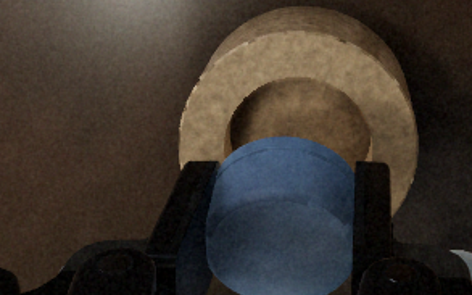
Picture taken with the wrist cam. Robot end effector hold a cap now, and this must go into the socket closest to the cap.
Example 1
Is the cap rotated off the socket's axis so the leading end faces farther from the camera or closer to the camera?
closer

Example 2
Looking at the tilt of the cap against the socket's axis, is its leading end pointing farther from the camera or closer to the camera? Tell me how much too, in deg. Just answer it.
closer, 17°

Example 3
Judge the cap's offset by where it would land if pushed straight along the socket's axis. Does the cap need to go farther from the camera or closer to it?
Farther from the camera, by 1.9 mm.
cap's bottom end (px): (286, 192)
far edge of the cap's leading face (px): (278, 245)
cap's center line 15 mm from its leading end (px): (279, 250)
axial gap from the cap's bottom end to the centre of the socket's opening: 26.4 mm
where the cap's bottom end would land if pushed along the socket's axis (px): (295, 140)
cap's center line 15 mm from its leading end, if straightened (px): (280, 230)
